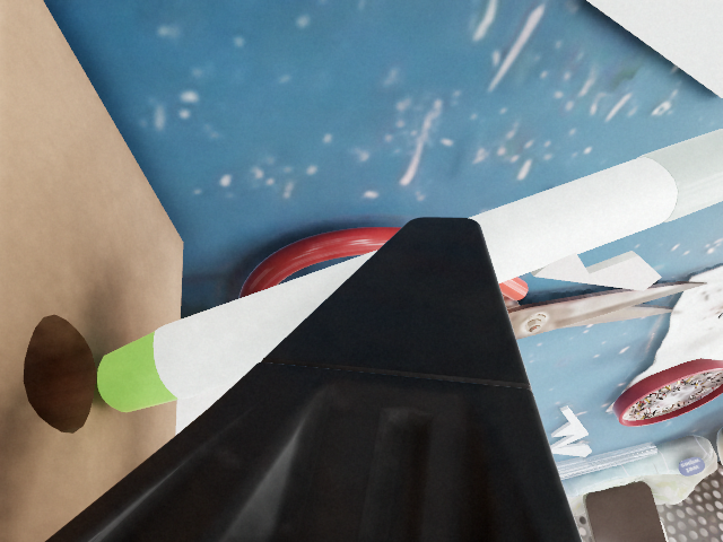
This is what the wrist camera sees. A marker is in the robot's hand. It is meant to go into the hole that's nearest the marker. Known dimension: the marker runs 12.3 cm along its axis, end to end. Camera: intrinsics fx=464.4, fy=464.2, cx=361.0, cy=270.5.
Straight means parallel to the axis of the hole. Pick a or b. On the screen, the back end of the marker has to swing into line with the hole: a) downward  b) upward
a

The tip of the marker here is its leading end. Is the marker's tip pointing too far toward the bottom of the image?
Yes

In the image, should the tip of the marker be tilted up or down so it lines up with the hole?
up

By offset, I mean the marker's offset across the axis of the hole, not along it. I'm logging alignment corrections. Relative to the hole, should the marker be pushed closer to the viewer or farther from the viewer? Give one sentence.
It should be pushed closer to the viewer.

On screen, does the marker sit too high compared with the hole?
No
